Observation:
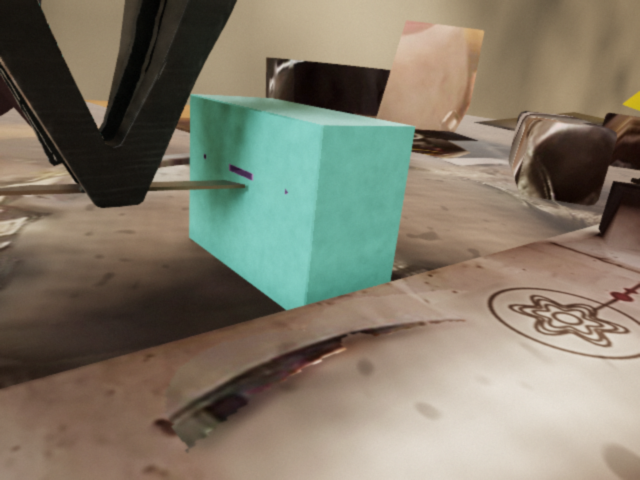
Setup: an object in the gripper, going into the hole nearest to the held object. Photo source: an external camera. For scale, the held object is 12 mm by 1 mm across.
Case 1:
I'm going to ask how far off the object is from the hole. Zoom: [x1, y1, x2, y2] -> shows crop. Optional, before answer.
[100, 110, 280, 290]
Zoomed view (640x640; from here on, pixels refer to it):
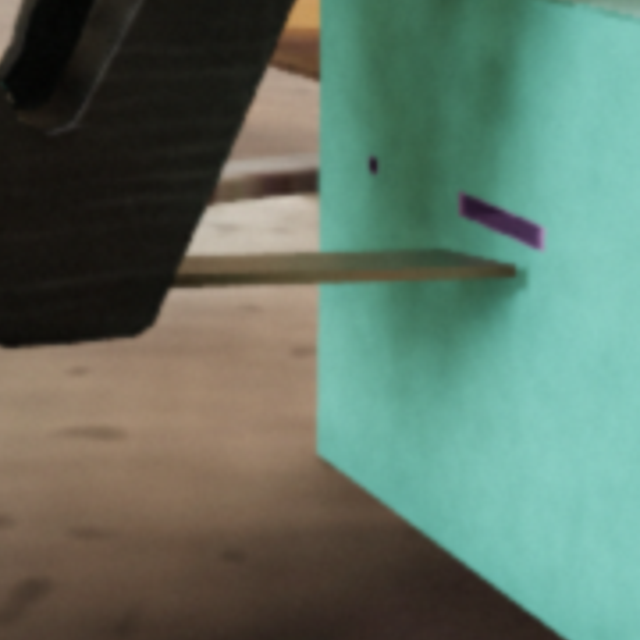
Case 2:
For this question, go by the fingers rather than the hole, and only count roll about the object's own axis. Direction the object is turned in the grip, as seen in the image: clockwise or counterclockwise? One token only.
counterclockwise
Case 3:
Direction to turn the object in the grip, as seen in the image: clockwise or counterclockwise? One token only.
clockwise
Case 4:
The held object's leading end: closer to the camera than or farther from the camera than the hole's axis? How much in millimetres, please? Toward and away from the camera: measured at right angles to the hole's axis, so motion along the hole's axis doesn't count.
1.4 mm farther
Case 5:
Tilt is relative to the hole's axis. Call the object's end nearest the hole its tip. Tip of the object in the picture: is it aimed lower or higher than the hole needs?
lower
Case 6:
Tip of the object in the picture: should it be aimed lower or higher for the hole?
higher
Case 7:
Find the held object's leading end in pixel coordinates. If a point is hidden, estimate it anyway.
[479, 262]
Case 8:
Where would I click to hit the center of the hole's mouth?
[500, 220]
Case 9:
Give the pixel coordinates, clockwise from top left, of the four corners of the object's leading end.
[444, 249], [516, 265], [516, 277], [444, 260]
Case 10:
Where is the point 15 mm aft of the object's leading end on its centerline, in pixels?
[311, 268]
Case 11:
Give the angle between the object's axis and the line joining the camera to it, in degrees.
60
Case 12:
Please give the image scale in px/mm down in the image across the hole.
12.0
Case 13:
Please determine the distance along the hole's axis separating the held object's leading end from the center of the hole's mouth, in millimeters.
1.6
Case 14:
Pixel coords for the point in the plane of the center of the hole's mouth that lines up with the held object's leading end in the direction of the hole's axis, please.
[495, 261]
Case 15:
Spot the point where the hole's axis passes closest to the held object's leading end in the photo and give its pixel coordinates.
[483, 221]
